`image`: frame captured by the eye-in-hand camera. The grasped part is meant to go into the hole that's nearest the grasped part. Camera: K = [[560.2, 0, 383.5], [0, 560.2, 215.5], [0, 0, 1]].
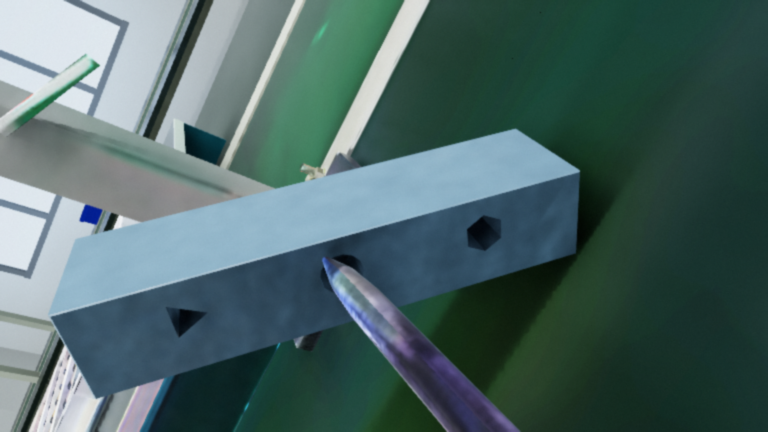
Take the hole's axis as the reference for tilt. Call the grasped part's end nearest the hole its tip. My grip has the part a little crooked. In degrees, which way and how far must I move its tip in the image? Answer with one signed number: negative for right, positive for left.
-11°
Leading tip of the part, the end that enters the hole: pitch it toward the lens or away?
Toward the lens
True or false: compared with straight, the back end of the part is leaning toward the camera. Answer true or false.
true
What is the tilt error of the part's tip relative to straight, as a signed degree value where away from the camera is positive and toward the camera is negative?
+3°
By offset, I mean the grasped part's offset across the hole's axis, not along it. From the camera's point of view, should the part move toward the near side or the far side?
Toward the far side.
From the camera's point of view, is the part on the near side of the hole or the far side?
The near side.
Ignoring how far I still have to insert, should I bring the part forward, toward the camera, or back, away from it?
I should bring it back.
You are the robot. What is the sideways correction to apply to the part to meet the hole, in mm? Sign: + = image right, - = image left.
+3 mm
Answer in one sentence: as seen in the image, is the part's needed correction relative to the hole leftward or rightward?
Its needed correction is rightward.
